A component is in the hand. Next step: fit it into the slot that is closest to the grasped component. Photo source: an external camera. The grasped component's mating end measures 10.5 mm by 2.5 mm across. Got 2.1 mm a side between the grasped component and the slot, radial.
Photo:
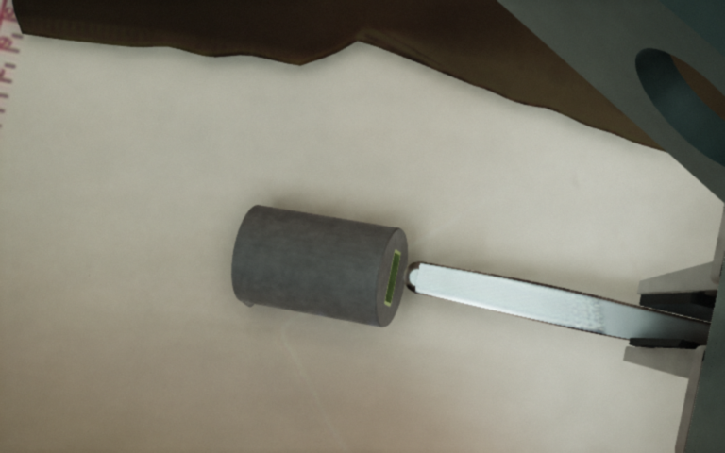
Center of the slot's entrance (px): (392, 277)
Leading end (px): (403, 274)
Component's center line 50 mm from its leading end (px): (567, 305)
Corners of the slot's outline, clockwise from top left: (394, 252), (400, 255), (390, 303), (385, 300)
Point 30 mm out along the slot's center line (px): (490, 294)
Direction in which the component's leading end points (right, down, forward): [-0.94, -0.17, 0.30]
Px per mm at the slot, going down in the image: 3.4
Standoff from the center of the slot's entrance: 0.26 cm
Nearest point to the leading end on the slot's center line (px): (401, 279)
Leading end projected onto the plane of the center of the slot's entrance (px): (395, 273)
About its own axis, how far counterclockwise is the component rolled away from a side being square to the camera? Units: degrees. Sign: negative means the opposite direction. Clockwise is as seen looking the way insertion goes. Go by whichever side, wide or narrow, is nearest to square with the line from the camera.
4
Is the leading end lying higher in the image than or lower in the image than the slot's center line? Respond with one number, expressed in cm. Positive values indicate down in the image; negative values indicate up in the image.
-0.16
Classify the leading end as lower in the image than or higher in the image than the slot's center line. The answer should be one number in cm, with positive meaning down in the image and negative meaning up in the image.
-0.16
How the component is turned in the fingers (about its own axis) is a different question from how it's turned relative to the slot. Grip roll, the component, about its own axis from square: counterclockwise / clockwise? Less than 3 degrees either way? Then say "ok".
Counterclockwise
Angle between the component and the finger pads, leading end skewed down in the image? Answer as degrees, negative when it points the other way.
1
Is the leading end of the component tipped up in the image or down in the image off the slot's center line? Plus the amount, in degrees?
Up, 1 degree
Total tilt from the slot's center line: 1 degree
